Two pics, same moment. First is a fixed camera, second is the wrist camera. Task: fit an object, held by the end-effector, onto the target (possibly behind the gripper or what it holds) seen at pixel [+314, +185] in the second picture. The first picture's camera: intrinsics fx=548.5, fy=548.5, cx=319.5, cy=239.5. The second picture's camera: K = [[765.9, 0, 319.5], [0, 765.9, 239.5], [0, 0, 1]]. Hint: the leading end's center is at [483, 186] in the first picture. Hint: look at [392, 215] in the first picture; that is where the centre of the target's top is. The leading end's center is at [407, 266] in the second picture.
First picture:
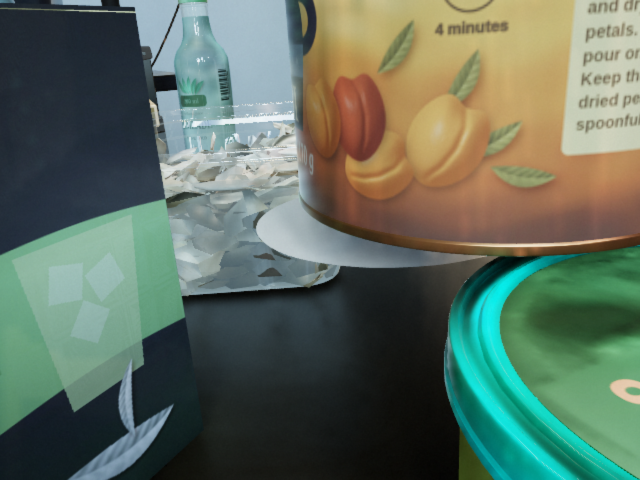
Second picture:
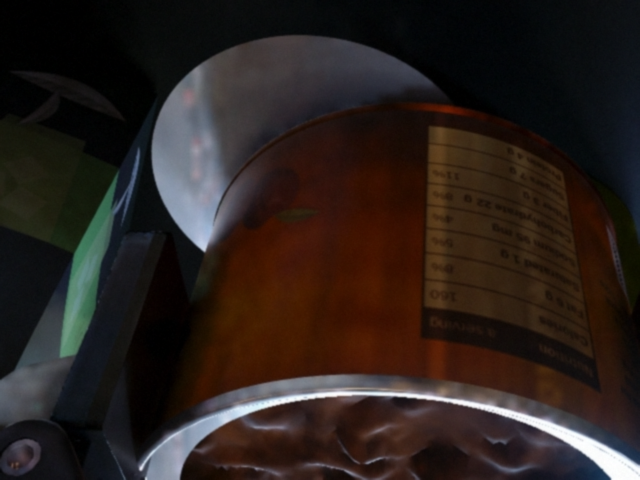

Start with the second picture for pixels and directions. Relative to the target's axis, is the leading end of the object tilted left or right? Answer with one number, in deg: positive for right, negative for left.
-1
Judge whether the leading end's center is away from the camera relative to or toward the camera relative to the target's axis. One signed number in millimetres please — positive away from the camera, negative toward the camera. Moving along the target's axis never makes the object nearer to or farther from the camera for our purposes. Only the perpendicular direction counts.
11
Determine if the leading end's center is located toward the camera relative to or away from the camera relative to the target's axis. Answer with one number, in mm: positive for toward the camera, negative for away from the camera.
-11
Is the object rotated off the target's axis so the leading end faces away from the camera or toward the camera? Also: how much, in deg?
Toward, 1°
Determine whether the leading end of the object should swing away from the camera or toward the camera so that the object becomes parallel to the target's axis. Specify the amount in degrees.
Away, 1°
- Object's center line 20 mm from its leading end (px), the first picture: [487, 96]
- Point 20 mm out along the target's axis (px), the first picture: [391, 138]
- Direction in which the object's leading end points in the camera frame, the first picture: [0.06, 0.94, 0.35]
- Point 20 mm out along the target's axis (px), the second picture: [300, 249]
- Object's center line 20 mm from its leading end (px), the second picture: [403, 340]
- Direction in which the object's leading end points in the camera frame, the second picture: [0.12, -0.70, 0.70]
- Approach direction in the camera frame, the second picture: [0.13, -0.69, 0.72]
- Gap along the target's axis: 10 mm
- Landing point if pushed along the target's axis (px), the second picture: [409, 234]
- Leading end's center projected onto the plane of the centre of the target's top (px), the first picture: [482, 229]
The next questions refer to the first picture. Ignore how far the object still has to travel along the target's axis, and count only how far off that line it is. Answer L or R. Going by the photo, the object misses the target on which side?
R
